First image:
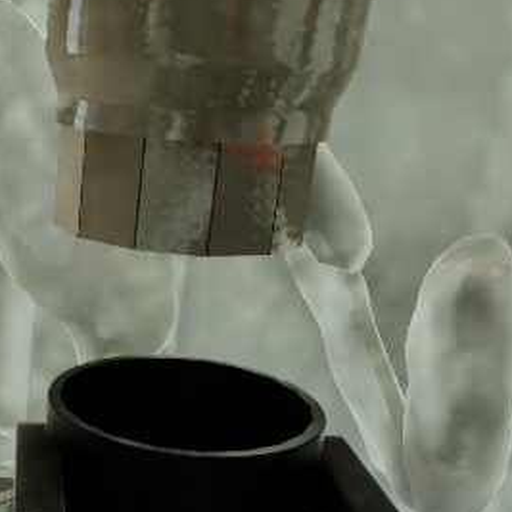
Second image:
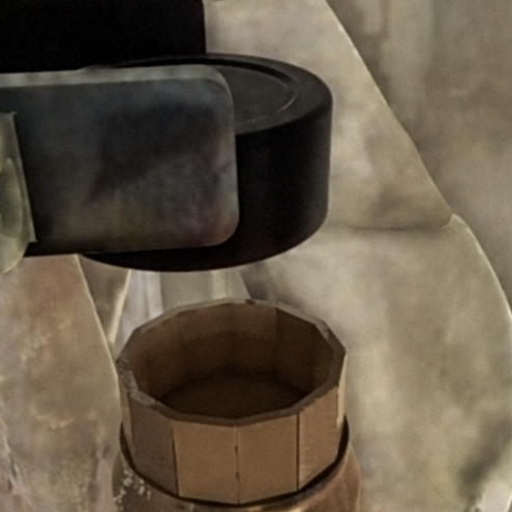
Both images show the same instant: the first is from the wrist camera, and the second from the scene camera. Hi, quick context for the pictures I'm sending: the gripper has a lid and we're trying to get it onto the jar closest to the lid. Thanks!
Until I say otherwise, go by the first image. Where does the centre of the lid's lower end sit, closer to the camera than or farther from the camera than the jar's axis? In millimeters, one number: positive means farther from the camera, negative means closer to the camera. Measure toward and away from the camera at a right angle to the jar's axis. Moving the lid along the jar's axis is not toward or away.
-5.3
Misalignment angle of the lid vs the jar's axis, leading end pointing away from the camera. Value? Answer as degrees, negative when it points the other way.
-1
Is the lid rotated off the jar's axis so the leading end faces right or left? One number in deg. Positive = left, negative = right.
1
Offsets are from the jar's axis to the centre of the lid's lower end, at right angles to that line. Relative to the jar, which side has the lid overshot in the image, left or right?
Right
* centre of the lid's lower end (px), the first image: (184, 399)
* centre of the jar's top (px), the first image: (176, 230)
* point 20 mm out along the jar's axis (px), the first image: (162, 348)
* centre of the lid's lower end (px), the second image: (186, 207)
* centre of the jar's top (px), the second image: (230, 354)
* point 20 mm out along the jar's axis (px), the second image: (227, 250)
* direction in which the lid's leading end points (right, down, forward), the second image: [0.03, 0.86, 0.52]
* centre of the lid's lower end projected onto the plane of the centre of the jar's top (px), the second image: (194, 346)
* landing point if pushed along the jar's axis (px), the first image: (204, 239)
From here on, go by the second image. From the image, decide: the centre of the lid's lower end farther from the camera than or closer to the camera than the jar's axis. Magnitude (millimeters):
farther, 3.0 mm
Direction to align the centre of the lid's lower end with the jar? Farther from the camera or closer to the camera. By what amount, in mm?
closer, 3.0 mm
